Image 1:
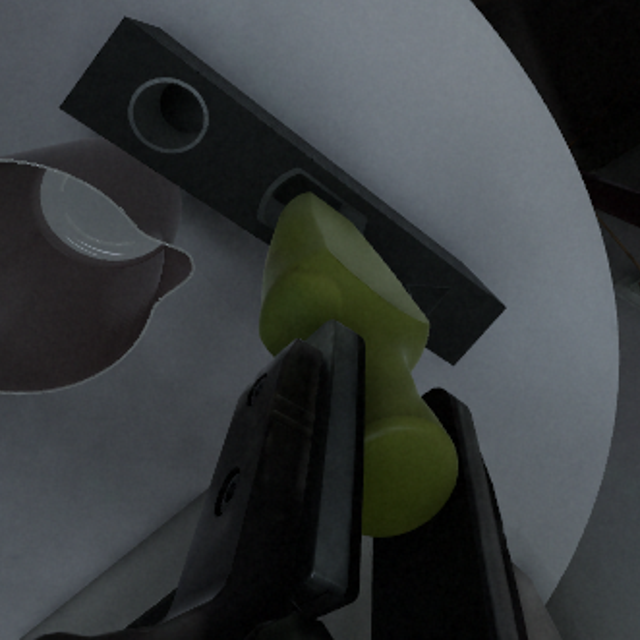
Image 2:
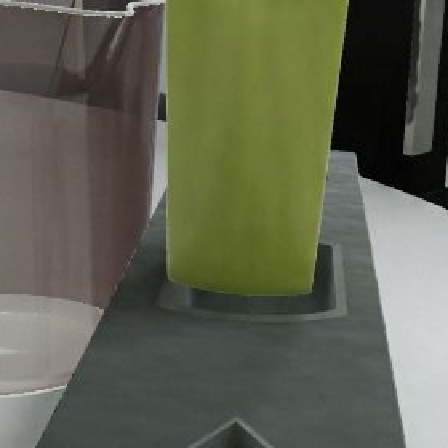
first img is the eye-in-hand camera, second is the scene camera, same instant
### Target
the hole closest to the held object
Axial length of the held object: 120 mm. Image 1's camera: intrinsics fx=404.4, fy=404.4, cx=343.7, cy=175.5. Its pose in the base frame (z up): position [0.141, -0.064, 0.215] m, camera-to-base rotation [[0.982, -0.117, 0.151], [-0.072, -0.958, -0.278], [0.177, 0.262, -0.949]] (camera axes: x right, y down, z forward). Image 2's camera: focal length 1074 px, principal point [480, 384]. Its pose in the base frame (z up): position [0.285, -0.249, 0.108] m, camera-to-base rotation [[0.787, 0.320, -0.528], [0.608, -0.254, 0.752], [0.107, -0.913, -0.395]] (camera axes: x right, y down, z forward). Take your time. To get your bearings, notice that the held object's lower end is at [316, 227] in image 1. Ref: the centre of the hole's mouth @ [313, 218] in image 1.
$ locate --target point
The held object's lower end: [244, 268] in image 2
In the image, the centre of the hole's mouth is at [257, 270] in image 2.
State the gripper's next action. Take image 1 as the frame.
Tilt the held object's tail end 3° away from the camera, pivoting on its leading end. Shift the held object 4 mm toward the camera. Then push it straight in.
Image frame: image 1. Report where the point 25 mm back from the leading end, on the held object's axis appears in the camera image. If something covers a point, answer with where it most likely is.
[322, 248]
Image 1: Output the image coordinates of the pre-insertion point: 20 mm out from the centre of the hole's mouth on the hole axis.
[318, 237]
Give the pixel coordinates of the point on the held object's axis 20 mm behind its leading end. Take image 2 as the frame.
[252, 148]
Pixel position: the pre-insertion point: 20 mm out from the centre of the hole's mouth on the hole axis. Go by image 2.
[261, 153]
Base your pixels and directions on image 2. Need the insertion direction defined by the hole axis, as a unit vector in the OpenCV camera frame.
[-0.11, 0.91, 0.39]
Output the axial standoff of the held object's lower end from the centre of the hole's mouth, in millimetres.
1
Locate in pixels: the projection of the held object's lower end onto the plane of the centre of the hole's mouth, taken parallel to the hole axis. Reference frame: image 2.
[244, 275]
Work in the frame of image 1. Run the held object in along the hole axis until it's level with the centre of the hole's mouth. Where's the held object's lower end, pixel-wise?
[315, 225]
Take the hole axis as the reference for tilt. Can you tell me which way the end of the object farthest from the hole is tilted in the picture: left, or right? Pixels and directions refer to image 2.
Right
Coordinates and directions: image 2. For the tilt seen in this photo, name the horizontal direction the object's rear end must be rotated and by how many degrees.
Left, 2°
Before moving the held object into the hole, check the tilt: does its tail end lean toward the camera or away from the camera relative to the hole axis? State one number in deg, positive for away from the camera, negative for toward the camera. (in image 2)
3
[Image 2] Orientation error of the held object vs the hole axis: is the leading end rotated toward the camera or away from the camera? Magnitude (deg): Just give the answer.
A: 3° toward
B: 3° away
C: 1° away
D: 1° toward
A
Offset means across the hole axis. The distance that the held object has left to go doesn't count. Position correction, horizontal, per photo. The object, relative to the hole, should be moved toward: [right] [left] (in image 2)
Right
